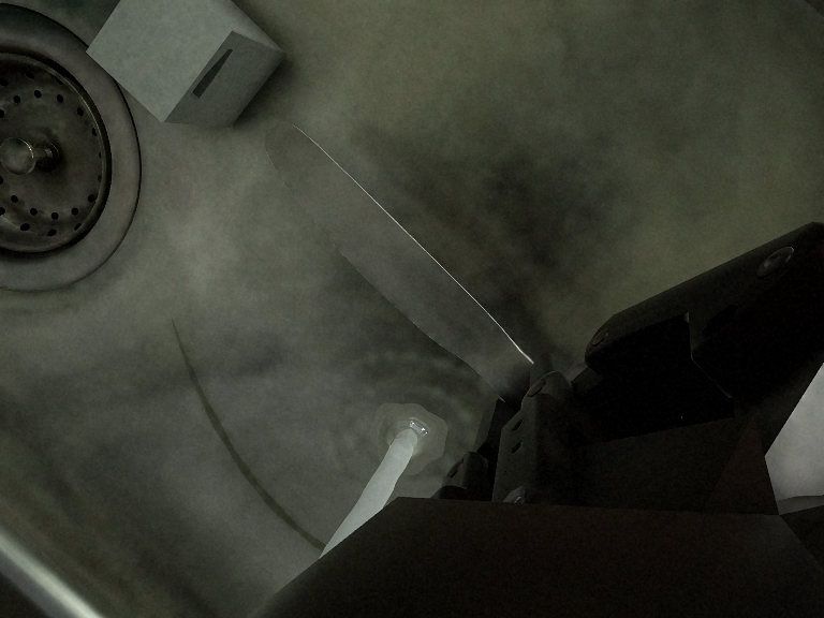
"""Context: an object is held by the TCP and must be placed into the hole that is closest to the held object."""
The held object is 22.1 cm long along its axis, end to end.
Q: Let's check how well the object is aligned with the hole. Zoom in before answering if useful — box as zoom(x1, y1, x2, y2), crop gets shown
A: zoom(180, 10, 440, 270)
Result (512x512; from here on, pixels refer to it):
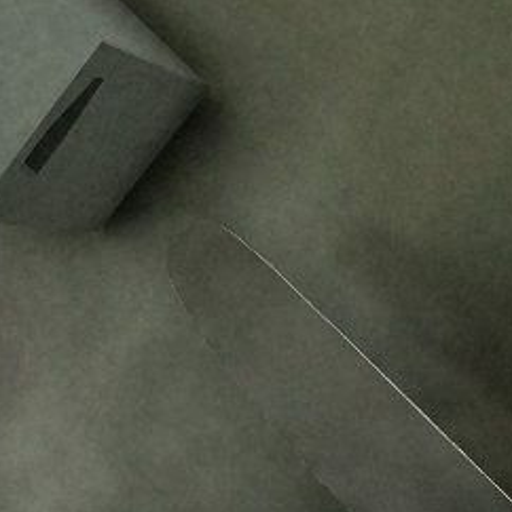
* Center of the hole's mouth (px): (61, 127)
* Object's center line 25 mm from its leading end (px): (284, 345)
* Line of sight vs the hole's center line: 69°
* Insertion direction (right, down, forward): [-0.73, -0.68, -0.08]
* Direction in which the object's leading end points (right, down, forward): [-0.70, -0.71, 0.11]
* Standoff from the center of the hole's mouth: 24.4 mm
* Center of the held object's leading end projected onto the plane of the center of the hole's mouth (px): (56, 124)
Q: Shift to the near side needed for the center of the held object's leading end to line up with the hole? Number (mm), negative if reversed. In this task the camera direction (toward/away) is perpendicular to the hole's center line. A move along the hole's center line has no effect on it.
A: -2.3
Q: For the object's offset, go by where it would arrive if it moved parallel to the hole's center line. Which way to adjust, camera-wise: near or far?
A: Far.
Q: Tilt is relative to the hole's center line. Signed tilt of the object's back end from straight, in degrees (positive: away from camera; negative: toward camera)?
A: -11°
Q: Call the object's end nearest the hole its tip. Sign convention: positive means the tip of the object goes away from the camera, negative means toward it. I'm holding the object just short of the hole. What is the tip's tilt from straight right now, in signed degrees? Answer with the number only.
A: 11
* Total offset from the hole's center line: 2.3 mm
